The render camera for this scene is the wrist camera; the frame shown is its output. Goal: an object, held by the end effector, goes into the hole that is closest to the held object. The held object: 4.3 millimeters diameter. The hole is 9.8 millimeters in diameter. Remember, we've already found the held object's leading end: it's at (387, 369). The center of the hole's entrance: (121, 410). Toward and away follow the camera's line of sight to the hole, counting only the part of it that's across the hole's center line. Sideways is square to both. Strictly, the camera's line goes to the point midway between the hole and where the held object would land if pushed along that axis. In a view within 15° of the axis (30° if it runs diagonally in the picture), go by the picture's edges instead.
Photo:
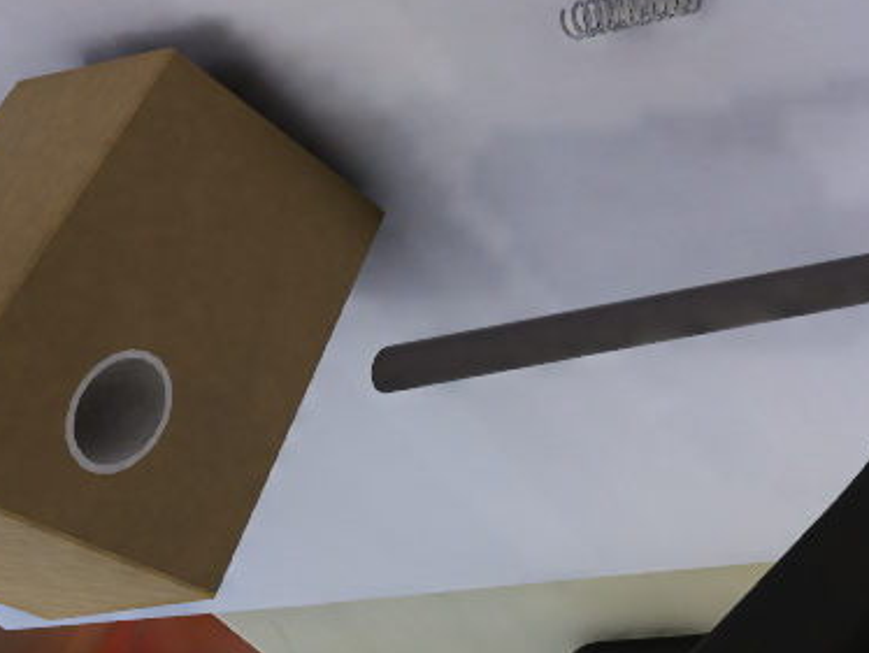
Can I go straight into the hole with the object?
Yes. It's lined up and straight, so push it straight in.
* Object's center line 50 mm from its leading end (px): (851, 280)
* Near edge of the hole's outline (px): (73, 418)
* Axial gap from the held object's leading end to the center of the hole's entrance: 30 mm
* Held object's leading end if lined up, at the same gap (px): (375, 368)
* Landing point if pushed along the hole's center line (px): (135, 410)
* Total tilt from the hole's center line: 1°
